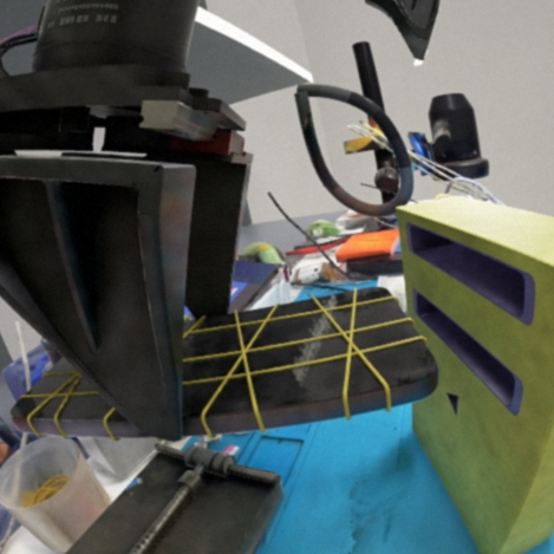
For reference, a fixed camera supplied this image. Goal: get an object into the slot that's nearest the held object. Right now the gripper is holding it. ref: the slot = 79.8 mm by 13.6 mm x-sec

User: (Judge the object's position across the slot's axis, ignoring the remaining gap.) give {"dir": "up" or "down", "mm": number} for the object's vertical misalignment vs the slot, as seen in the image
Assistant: {"dir": "up", "mm": 10}
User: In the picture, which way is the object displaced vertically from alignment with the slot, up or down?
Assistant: Up
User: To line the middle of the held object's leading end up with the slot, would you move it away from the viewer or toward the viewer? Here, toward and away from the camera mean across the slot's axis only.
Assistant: Away
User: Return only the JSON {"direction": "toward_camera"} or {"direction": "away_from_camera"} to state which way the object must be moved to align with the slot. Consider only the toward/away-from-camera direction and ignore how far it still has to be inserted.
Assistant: {"direction": "away_from_camera"}
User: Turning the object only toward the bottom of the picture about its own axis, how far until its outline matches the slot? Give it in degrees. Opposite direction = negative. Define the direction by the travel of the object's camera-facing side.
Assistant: 0
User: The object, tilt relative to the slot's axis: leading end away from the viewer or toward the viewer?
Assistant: Toward
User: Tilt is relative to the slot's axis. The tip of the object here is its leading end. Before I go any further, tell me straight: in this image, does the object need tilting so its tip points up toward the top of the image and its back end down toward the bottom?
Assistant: Yes
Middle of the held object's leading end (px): (412, 326)
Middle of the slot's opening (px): (456, 339)
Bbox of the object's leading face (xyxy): [391, 292, 443, 375]
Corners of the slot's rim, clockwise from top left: (415, 290), (516, 377), (510, 410), (417, 314)
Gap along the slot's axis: 19 mm
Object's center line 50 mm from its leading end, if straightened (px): (281, 359)
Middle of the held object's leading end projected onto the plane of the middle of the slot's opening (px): (455, 313)
